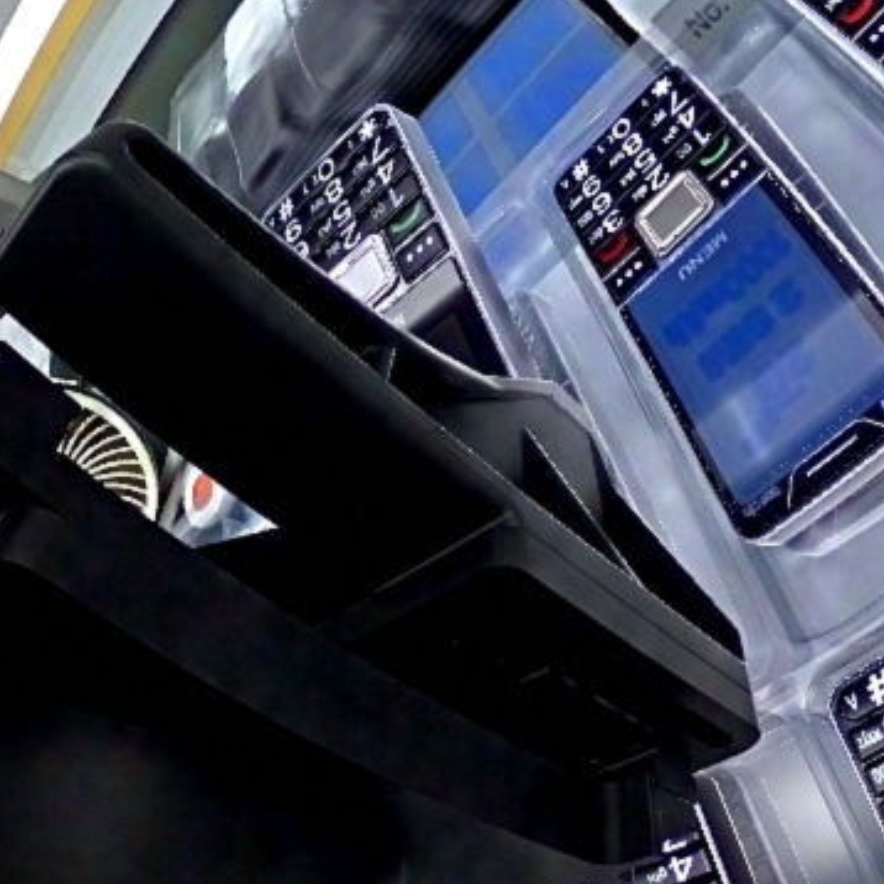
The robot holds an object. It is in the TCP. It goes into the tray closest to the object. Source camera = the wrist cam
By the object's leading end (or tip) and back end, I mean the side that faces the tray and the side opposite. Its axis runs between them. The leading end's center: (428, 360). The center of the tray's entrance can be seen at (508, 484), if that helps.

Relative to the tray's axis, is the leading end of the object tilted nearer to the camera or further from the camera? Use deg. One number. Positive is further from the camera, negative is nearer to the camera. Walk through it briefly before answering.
Leading end at (428, 360)
10 mm back along its center line: (400, 353)
If it were straight, that would be at (395, 348)
The difference has a component of 5.1 px nearer to the camera
At about 2.7 px/mm, that's 5.1 / 2.7 = 1.9 mm
Its back end leans asin(1.9 / 10) = 11° that way, so its leading end points further from the camera
=> 11
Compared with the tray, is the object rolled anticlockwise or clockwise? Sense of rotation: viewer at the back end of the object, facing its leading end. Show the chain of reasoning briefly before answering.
Across its leading end, its midline runs from (355, 180) to (525, 593)
Matched to the tray, that would run from (345, 190) to (541, 584)
So it's rolled about 4° clockwise
=> Clockwise
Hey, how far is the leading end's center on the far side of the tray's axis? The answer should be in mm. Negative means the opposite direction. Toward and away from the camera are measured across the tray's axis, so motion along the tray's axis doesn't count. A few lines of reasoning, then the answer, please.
Leading end at (428, 360), tray at (508, 484)
Gap along the axis ≈ 31.3 mm
Pushed straight in, it lands at (519, 394)
Its miss has a component of 16.1 px further from the camera
Scale that way ≈ 2.87 px/mm
Offset = 16.1 / 2.87 = 5.6 mm
=> 5.6
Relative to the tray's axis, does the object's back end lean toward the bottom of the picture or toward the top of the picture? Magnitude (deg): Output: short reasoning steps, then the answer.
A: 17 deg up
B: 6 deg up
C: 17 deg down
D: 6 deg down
Leading end at (428, 360)
10 mm back along its center line: (400, 353)
If it were straight, that would be at (395, 348)
The difference has a component of 4.3 px toward the bottom of the picture
At about 4.52 px/mm, that's 4.3 / 4.52 = 1.0 mm
Its back end leans asin(1.0 / 10) = 6° that way, so its leading end points toward the top of the picture
=> D
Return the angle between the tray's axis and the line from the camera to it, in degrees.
44 deg
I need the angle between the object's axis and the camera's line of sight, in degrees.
40 deg
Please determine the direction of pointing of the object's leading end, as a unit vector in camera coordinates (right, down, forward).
[0.62, 0.24, 0.75]
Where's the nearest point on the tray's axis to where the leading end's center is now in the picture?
(413, 460)
